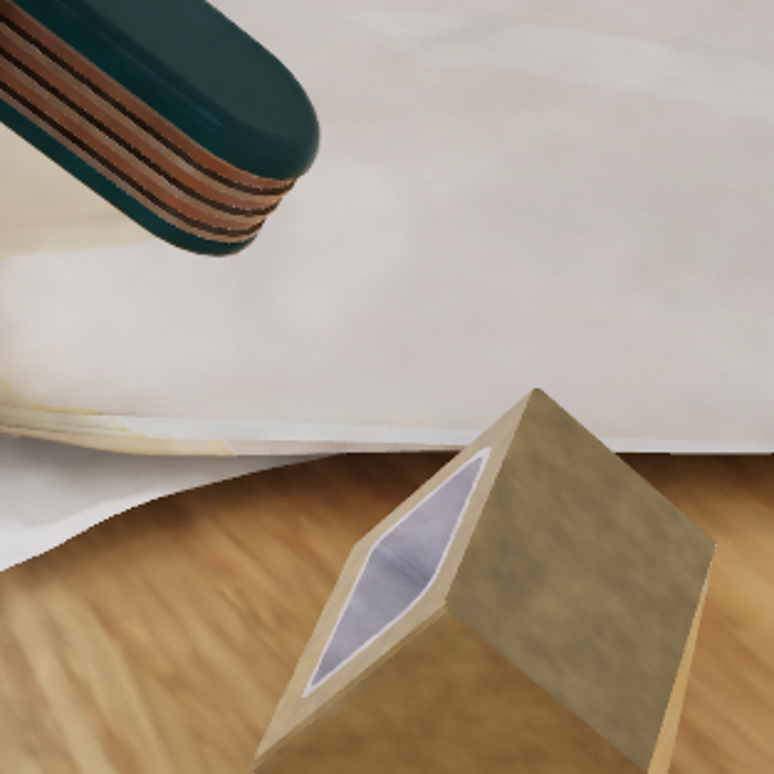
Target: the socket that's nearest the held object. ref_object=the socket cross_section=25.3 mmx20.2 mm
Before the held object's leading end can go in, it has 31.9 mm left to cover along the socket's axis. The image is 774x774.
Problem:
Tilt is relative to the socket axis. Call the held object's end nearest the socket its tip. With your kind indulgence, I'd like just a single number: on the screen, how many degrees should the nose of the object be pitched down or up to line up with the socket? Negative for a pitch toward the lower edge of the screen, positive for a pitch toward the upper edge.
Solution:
-3°

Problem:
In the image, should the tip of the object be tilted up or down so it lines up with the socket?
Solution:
down

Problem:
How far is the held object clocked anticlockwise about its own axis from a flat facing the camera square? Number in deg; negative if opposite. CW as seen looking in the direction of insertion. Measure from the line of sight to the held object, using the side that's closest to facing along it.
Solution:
-30

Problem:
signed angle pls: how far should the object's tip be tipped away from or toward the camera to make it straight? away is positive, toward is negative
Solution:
+3°

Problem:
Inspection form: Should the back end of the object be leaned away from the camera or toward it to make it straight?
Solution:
The back end should be leaned 3° toward the camera.

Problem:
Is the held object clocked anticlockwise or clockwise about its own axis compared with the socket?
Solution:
anticlockwise

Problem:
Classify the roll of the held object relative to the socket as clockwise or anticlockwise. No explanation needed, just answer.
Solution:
anticlockwise

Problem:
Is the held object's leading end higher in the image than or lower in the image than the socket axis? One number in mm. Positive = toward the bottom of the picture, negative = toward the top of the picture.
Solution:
-21

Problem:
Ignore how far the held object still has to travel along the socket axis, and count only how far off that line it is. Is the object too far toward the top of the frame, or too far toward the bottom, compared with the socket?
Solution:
Too far toward the top

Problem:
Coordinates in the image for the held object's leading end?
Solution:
(286, 198)

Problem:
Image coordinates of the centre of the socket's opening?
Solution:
(399, 566)

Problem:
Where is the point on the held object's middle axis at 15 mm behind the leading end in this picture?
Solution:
(161, 101)

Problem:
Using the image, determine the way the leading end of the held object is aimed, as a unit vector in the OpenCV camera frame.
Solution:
[0.77, 0.56, 0.32]

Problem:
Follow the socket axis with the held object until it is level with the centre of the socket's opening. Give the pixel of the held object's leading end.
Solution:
(525, 405)

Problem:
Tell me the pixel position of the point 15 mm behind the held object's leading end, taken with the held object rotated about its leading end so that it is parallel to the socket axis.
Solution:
(166, 94)
